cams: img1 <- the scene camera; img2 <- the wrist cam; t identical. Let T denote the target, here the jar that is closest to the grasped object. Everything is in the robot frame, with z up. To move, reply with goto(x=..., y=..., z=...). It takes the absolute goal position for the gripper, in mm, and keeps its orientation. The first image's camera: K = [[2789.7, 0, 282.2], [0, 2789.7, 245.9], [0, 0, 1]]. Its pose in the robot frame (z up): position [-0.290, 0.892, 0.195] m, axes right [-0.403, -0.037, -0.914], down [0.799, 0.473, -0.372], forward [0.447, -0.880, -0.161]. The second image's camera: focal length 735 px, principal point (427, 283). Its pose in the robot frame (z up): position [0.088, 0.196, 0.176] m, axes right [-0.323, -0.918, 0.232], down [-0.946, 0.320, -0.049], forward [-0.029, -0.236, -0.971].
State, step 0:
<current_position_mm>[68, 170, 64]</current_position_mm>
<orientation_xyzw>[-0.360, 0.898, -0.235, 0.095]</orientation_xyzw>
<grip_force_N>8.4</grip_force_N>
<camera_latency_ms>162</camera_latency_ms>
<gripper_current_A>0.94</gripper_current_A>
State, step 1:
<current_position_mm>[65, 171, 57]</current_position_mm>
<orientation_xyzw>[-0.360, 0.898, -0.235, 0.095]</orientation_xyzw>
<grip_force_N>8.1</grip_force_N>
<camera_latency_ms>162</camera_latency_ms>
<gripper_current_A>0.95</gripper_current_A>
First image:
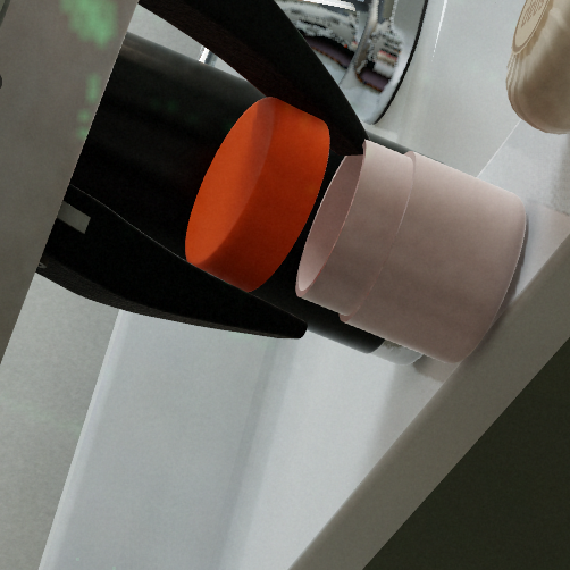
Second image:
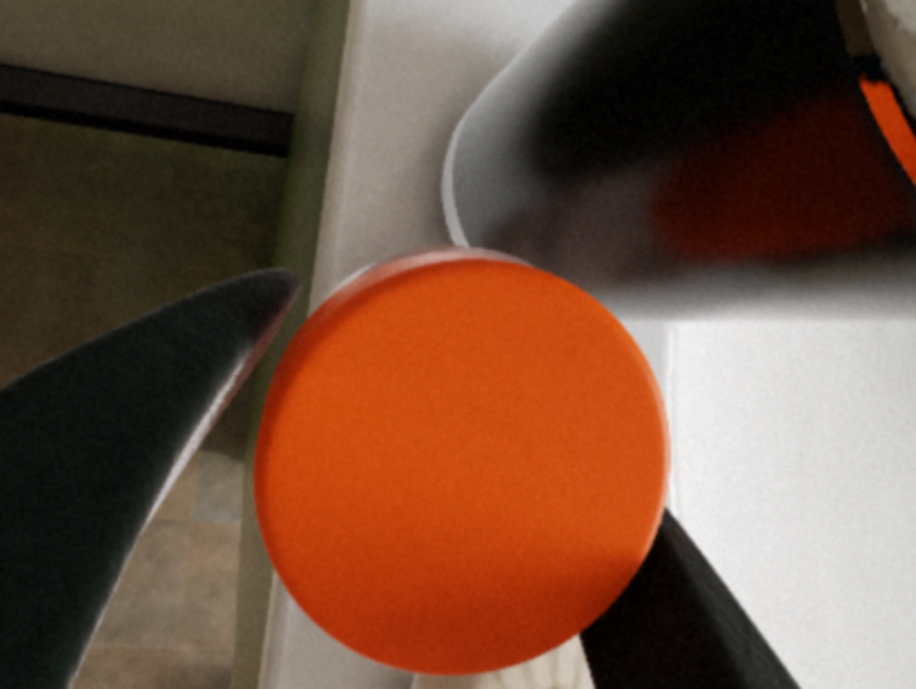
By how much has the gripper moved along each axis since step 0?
[-3, 1, -7]
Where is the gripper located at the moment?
[65, 171, 57]
